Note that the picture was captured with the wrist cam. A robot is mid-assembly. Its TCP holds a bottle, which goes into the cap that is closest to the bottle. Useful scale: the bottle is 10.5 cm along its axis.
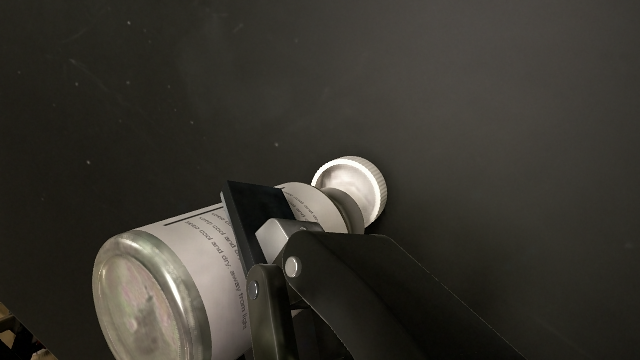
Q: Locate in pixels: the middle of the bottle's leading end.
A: (333,221)

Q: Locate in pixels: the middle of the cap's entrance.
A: (343,196)

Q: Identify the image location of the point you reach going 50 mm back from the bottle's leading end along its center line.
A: (265,255)

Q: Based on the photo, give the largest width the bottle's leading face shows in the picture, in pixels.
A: 71 px

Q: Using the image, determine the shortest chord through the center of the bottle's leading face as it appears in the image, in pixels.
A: 56 px

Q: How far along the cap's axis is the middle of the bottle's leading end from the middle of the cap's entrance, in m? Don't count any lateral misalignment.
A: 0.0166 m

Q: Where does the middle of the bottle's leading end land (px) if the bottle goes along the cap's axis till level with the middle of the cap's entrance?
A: (345,213)

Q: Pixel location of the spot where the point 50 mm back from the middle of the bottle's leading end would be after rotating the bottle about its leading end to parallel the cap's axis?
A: (283,257)

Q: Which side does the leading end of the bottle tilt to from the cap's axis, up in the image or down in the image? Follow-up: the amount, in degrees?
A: up, 1.2 degrees

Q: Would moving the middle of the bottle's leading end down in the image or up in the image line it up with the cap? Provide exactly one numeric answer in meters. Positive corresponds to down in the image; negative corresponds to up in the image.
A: -0.0091

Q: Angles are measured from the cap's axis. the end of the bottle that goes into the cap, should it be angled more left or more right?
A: left
